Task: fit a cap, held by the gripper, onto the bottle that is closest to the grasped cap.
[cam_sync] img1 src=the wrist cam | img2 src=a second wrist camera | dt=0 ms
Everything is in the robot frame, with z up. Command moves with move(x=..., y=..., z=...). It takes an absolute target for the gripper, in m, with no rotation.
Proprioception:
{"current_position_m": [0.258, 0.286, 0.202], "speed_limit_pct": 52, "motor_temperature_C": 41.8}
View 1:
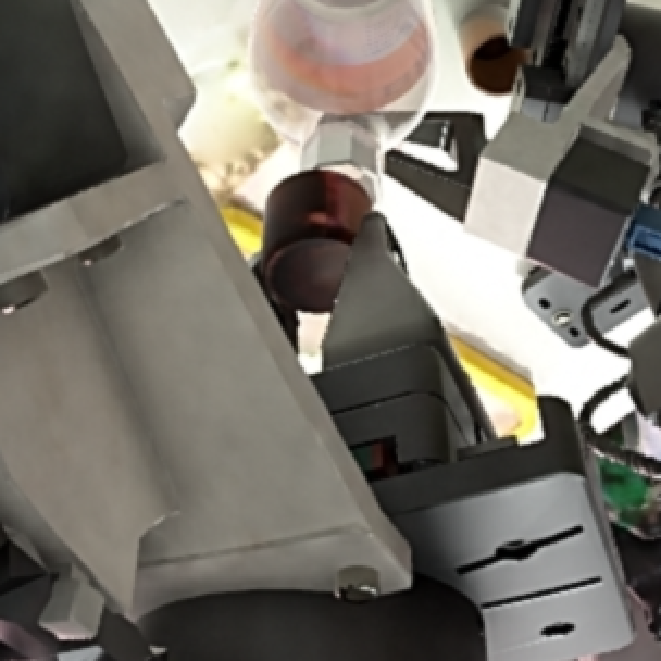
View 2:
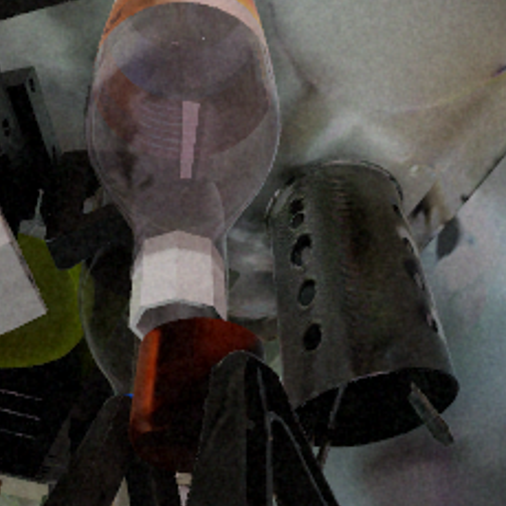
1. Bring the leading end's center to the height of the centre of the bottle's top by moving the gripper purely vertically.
move(x=0.258, y=0.286, z=0.194)
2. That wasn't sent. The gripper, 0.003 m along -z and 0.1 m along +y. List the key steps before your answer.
Now at [0.258, 0.286, 0.202]
Move by [0.000, 0.100, -0.003]
x: 0.258 + 0.000 = 0.258
y: 0.286 + 0.100 = 0.386
z: 0.202 - 0.003 = 0.199
Answer: move(x=0.258, y=0.386, z=0.199)
